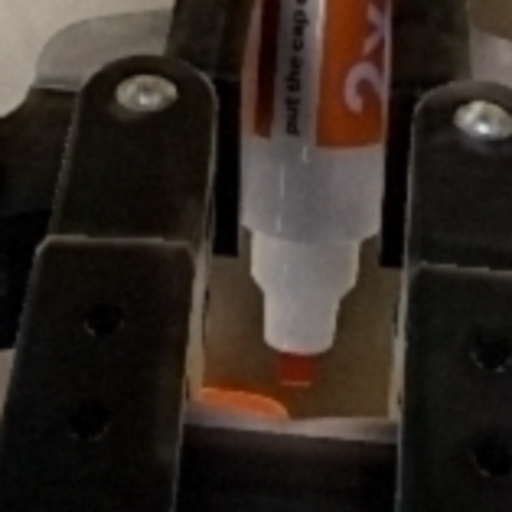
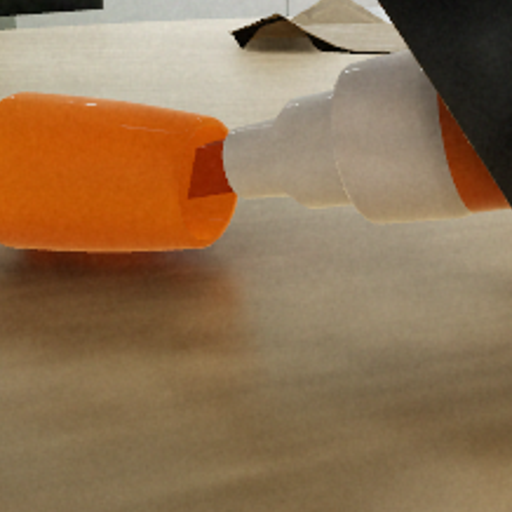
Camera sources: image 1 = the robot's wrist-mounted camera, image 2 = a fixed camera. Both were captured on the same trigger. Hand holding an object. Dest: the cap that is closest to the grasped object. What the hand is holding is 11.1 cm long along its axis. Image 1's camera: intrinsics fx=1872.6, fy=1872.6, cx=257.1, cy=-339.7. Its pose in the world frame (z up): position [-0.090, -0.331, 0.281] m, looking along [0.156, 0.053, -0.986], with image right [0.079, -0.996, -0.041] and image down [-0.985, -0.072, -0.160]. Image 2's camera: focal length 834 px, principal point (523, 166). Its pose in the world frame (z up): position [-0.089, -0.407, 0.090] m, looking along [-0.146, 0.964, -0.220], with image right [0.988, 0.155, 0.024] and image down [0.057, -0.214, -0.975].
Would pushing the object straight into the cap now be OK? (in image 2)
Not yet. Tilt the object's back end 11 degrees down in the image and 3 degrees away from the camera, pivoting on its leading end. Move the object 8.4 mm away from the camera. Then guide it straight in.
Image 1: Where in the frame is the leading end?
(294, 390)
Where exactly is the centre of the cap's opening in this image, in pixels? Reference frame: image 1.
(219, 405)
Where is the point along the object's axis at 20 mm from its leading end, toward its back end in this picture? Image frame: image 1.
(308, 208)
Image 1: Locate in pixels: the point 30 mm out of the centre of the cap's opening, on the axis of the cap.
(241, 123)
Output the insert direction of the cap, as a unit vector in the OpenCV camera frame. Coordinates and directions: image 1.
[-0.08, 0.98, -0.15]
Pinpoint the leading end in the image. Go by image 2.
(192, 181)
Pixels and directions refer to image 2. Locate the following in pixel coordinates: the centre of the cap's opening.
(209, 182)
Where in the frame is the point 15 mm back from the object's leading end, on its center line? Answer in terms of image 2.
(327, 160)
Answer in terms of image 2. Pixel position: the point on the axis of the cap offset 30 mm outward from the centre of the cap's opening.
(469, 198)
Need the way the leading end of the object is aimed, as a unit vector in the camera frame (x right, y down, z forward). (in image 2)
[-0.97, 0.14, 0.19]
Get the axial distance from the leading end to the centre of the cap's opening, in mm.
2.7
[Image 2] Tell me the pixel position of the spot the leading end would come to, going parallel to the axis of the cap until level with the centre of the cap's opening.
(167, 179)
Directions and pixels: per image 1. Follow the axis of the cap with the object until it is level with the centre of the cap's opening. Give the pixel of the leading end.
(292, 416)
